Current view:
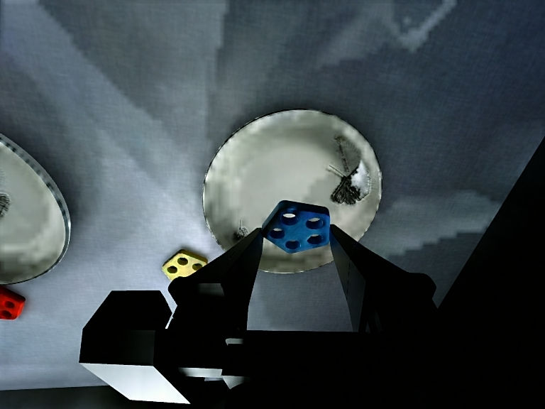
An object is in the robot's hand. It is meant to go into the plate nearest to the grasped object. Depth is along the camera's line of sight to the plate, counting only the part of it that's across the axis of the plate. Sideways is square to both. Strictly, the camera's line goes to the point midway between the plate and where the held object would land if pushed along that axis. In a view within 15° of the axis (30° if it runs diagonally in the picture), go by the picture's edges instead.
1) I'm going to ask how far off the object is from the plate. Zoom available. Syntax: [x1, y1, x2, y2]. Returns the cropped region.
[110, 40, 450, 380]
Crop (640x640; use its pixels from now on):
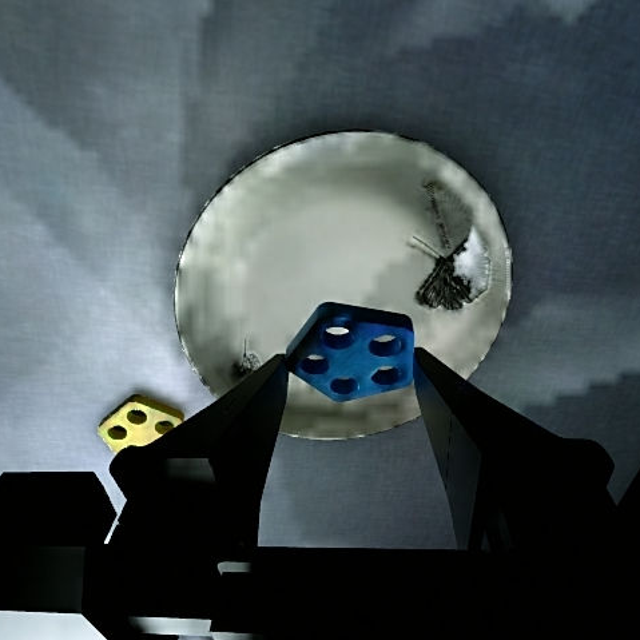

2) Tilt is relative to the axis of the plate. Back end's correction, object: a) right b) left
a

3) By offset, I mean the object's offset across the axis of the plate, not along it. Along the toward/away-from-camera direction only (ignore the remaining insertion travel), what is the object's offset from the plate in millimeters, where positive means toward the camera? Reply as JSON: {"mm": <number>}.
{"mm": 12.5}

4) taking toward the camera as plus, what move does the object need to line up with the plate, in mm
-12.5 mm

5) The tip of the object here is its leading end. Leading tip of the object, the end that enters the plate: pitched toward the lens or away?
Toward the lens

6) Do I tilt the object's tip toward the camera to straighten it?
No.

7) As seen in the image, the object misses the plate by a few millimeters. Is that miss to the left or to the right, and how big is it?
To the left, 3.9 mm

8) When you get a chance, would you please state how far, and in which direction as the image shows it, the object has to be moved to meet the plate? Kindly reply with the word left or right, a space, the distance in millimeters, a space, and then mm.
right 3.9 mm

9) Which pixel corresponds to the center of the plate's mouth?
[347, 312]

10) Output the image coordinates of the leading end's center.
[352, 347]

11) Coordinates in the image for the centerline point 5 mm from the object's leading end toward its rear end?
[352, 357]

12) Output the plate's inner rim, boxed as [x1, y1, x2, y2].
[178, 136, 507, 437]

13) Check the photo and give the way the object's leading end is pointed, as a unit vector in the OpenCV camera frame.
[0.06, -0.69, 0.72]

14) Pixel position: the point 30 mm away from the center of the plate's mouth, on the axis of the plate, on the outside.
[359, 341]

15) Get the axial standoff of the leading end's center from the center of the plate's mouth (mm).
51.0

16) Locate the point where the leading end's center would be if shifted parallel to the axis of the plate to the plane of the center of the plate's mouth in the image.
[332, 295]

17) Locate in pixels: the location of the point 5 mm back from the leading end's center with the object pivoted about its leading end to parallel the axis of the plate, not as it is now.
[354, 354]
